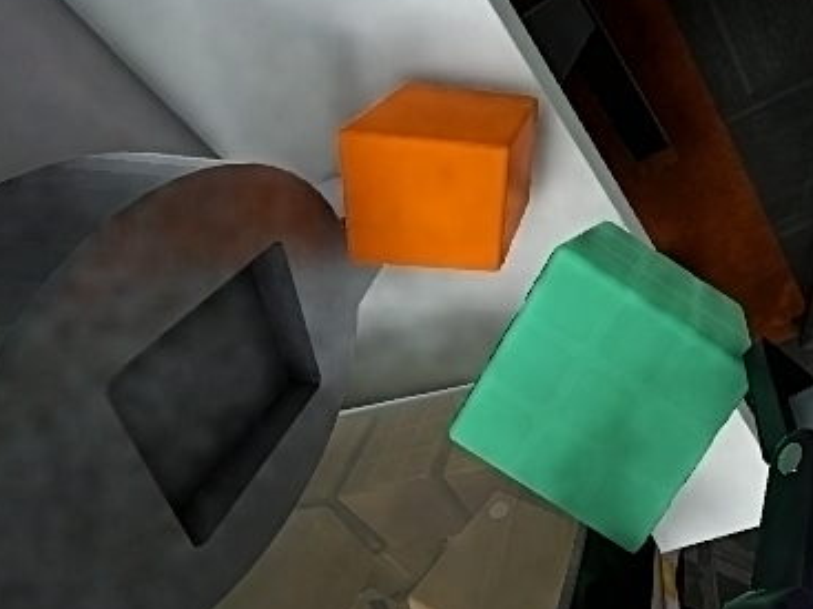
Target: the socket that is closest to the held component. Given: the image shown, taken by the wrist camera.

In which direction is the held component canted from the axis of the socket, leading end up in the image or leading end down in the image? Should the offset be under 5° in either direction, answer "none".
up
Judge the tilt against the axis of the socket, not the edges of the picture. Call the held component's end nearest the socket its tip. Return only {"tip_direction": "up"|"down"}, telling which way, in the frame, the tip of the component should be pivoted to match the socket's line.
{"tip_direction": "down"}
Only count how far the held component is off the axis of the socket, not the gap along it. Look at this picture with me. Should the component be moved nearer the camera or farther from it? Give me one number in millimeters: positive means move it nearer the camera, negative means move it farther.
-11.0 mm
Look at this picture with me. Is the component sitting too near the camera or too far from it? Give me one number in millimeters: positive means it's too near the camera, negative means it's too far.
+11.0 mm
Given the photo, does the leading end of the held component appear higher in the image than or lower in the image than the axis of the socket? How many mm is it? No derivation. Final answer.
higher, 26.5 mm
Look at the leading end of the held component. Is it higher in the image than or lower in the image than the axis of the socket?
higher
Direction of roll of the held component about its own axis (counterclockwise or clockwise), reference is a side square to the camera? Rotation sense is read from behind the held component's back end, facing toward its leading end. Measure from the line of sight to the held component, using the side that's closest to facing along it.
counterclockwise
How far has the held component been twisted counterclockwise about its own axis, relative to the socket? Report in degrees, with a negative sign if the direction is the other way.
-20.3
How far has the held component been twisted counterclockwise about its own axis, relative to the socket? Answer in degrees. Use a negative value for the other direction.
-20.3
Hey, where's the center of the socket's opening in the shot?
[242, 383]
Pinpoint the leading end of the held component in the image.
[535, 310]
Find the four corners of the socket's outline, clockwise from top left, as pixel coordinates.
[98, 385], [281, 236], [322, 383], [198, 553]
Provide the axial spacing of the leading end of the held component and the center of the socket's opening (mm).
82.3 mm
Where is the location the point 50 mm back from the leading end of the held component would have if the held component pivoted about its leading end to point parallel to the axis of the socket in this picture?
[700, 322]
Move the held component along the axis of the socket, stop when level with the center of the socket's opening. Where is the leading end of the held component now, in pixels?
[244, 287]
